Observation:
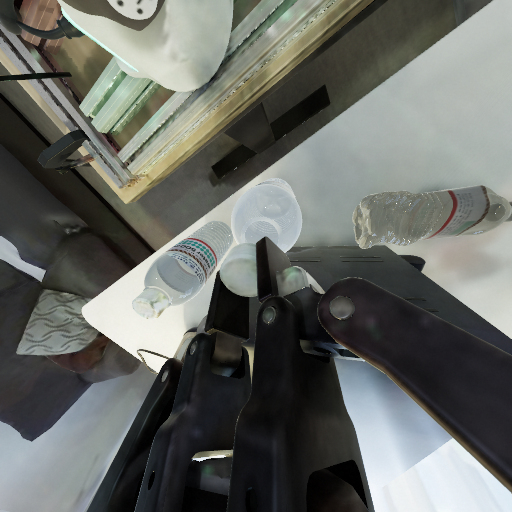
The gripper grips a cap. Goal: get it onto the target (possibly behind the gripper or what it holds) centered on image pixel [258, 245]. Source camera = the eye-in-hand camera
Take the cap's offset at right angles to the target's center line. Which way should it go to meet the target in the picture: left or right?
Right

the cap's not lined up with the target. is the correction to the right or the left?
to the right

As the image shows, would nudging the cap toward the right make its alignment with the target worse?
No

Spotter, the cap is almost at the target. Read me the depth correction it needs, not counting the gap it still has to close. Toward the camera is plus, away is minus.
+7 mm

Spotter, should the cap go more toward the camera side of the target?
Yes

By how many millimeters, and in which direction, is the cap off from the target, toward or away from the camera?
7 mm away from the camera
